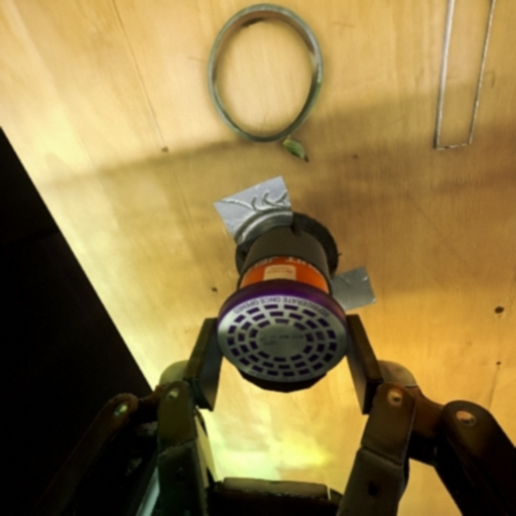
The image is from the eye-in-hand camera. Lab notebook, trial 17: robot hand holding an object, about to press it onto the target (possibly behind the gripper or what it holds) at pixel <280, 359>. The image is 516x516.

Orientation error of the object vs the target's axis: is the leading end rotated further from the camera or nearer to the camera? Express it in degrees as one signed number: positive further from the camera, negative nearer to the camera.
-7

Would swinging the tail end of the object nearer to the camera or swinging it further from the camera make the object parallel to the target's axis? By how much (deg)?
7° nearer
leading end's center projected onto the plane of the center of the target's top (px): (281, 317)
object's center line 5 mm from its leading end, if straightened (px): (280, 336)
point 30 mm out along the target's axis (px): (278, 406)
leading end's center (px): (281, 329)

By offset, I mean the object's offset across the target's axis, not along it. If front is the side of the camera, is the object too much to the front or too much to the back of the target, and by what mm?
Too much to the front, 31.3 mm.

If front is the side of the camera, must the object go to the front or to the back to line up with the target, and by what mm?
To the back, 31.3 mm.
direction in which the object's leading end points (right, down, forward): [0.09, -0.55, 0.83]
